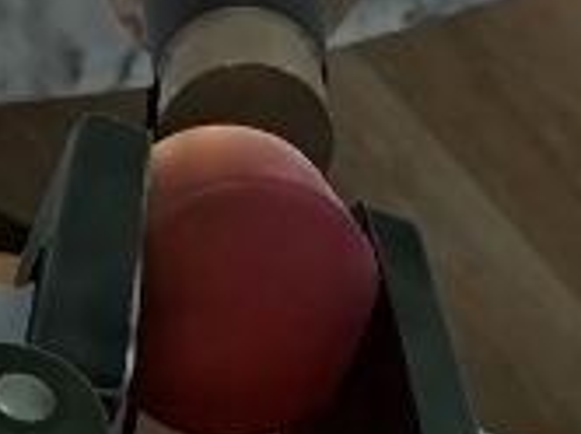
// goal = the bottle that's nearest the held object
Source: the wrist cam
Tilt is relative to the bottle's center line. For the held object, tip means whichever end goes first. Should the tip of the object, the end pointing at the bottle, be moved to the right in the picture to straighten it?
Yes

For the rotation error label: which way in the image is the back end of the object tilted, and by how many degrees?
Right, 7°

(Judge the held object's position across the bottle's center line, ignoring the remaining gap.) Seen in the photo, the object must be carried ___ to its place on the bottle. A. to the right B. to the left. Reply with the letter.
A

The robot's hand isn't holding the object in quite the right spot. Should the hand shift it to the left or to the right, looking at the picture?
It should shift it to the right.

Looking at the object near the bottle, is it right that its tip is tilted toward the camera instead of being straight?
No
